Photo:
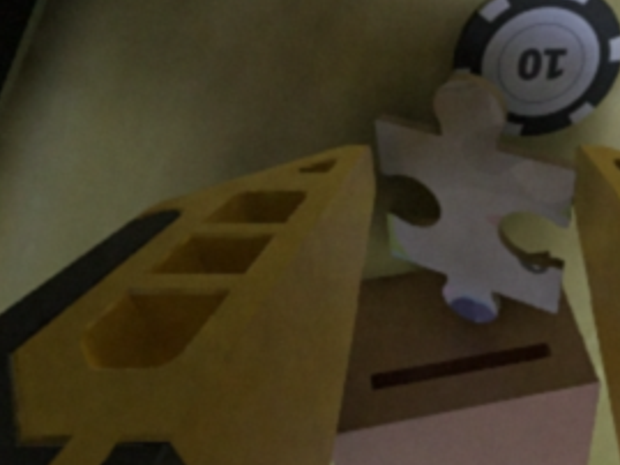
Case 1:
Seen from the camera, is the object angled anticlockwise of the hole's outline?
No

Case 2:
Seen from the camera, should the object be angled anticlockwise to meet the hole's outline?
Yes

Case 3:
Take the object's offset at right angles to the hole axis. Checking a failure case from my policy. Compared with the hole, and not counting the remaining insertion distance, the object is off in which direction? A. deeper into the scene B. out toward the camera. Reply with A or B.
A

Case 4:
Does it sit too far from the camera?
Yes.

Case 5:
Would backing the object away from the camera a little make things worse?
Yes

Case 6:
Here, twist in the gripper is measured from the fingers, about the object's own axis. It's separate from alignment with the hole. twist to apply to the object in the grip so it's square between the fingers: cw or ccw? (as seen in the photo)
ccw

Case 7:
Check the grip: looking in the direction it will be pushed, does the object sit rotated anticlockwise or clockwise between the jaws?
It sits rotated clockwise between the jaws.

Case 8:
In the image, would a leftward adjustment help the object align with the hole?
Yes

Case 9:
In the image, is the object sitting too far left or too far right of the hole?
Right

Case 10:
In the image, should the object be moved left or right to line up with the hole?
Left

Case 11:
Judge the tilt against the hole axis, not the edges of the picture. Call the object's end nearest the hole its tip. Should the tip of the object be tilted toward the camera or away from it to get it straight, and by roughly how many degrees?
Toward the camera, 3.4°
